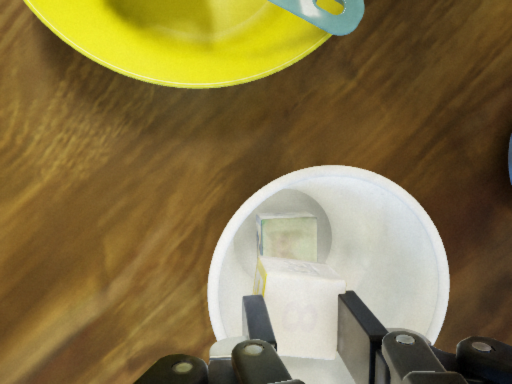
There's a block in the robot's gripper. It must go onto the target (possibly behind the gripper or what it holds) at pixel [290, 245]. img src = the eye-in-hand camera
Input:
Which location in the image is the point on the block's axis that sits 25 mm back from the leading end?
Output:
[299, 314]

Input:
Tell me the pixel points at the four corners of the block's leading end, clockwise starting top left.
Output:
[257, 254], [327, 262], [316, 330], [247, 324]

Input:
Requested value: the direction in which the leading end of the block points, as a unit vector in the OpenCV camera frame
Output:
[-0.10, -0.09, 0.99]

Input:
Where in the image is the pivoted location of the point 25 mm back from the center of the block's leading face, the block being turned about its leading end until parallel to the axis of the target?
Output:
[299, 313]

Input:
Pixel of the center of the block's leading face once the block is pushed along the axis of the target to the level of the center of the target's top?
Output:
[270, 264]

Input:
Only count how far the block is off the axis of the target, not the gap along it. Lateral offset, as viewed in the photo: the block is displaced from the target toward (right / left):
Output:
Left

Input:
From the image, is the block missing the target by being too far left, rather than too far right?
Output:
Yes

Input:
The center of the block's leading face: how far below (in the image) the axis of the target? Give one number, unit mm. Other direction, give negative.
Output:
9.4

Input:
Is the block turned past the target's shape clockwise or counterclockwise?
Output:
clockwise

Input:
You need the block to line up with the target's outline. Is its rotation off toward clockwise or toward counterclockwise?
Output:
It's off toward clockwise.

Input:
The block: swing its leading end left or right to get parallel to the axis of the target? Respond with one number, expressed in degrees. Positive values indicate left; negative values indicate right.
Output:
0

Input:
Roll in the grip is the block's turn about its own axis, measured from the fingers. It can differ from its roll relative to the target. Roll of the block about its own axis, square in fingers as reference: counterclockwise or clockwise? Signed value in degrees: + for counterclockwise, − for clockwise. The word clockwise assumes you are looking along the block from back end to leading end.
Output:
-9
